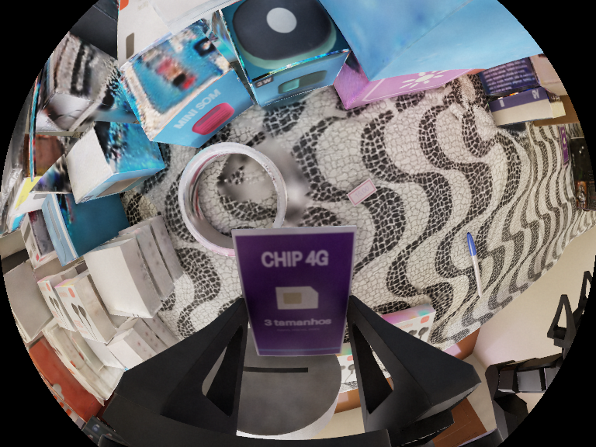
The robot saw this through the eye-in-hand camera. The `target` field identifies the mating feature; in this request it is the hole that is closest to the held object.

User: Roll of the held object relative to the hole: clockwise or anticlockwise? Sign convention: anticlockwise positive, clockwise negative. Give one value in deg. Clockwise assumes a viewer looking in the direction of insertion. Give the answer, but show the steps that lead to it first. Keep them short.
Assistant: Across its leading end, its midline runs from (258,354) to (340,352)
Matched to the hole, that would run from (258,354) to (340,352)
So it's rolled about 0°
Answer: 0
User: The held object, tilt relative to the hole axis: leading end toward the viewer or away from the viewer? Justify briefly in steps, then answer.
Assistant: Leading end at (299,355)
50 mm back along its center line: (296,301)
If it were straight, that would be at (296,297)
The difference has a component of 3.7 px toward the viewer
At about 1.07 px/mm, that's 3.7 / 1.07 = 3.5 mm
Its back end leans asin(3.5 / 50) = 4° that way, so its leading end points away from the viewer
Answer: away
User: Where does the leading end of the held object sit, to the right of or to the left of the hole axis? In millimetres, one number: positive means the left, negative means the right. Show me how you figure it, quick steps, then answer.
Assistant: Leading end at (299,355), hole at (267,370)
Gap along the axis ≈ 17.9 mm
Pushed straight in, it lands at (300,369)
Its miss has a component of 32.5 px to the right
Scale that way ≈ 1.37 px/mm
Offset = 32.5 / 1.37 = 23.7 mm
Answer: -23.7
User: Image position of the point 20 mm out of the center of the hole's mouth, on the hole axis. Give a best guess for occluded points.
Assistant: (263,354)
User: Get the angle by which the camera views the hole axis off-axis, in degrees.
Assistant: 36°
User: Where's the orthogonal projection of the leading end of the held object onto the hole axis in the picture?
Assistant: (264,355)
